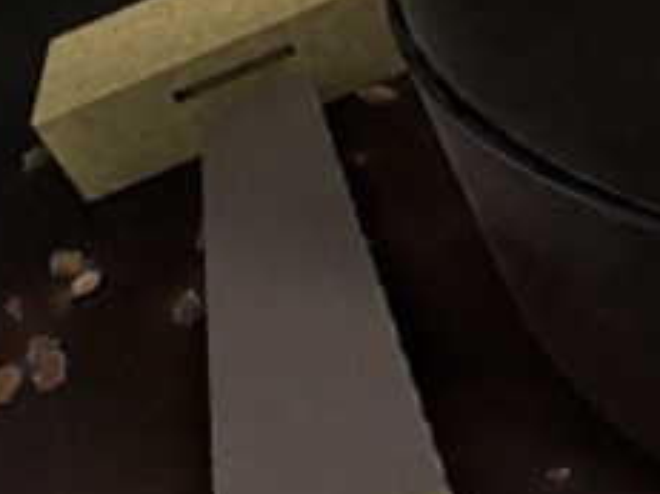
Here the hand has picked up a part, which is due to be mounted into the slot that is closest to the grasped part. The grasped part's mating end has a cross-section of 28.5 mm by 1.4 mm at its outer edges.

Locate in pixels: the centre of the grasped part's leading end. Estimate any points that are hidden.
(253, 97)
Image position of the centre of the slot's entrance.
(233, 73)
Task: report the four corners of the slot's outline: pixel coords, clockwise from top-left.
(170, 94), (291, 42), (297, 53), (176, 104)
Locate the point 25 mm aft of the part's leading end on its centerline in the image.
(263, 152)
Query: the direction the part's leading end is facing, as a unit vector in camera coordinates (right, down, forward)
[-0.15, -0.36, 0.92]
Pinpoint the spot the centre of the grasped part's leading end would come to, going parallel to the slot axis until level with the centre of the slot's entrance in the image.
(252, 84)
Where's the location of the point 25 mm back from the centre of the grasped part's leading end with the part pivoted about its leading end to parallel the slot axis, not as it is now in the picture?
(262, 165)
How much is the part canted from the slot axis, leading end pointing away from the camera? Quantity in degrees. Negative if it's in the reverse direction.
7
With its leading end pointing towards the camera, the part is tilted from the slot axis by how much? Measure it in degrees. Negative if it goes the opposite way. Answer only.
-7
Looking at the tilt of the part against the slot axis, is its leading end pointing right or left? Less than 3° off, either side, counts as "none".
none
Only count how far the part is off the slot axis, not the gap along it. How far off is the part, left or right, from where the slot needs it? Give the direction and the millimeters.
3.9 mm right
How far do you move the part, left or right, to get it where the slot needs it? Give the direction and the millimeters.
3.9 mm left
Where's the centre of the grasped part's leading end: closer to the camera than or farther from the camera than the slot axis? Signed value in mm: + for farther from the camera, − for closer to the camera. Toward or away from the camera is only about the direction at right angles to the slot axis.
3.4
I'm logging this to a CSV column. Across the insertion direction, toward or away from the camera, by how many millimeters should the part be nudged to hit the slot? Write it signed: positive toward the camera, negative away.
3.4
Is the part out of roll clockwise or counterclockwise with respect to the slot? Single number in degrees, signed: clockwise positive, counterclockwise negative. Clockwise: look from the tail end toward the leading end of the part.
-8
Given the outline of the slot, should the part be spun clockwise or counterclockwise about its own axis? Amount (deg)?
8° clockwise
